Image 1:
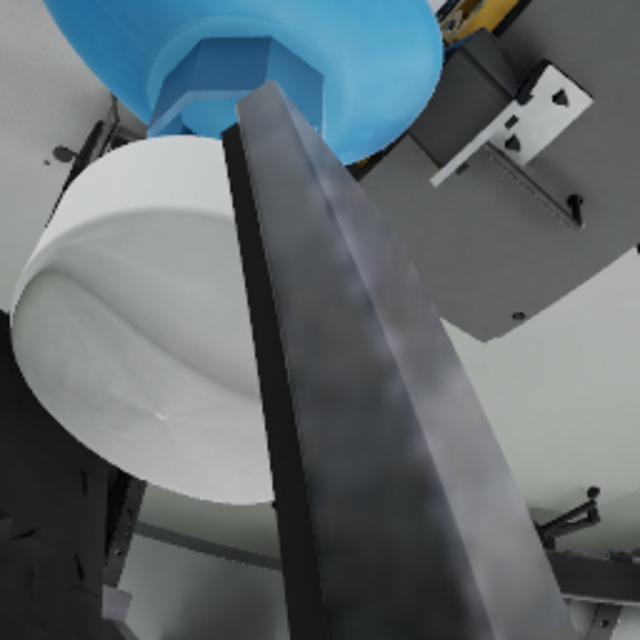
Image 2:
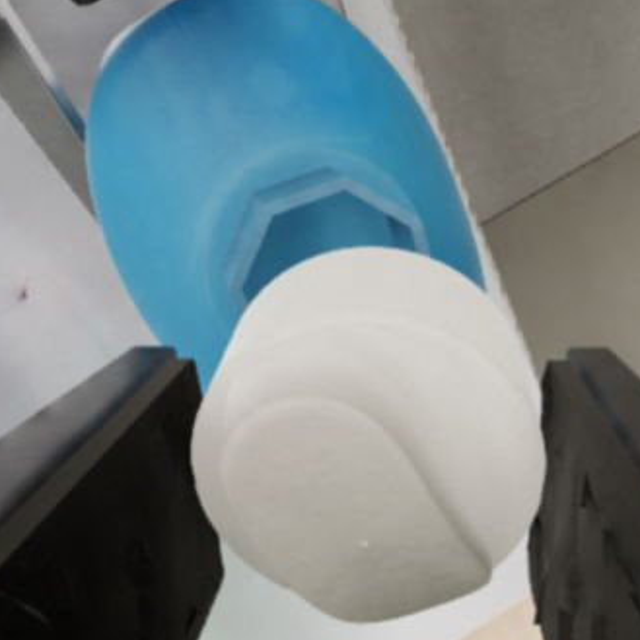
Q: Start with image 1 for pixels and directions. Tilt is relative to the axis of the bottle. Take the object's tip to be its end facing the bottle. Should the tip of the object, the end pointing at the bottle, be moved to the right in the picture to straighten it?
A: Yes

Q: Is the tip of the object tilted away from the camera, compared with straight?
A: Yes

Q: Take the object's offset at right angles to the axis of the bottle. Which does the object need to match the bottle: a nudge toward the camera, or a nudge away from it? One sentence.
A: It needs a nudge away from the camera.

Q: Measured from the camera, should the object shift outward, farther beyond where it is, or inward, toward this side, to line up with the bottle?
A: Outward

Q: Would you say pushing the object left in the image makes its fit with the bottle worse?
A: Yes

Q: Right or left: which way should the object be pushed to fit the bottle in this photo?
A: It should be pushed to the right.
